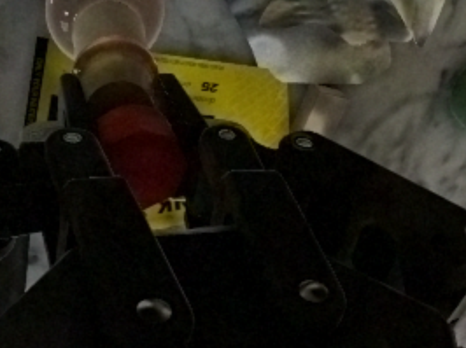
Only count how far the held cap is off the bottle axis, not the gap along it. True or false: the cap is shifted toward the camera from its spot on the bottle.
False

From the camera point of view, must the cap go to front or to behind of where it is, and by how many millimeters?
To front, 9 mm

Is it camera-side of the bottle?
No.

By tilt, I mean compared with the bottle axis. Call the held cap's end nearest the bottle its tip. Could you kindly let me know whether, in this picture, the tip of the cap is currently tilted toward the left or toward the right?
The tip is tilted toward the left.

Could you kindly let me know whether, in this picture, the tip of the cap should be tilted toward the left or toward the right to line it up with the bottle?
The tip should be tilted toward the right.

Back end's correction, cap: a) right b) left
b

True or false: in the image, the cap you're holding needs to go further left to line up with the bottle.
True

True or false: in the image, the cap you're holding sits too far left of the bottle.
False

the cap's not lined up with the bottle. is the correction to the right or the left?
to the left
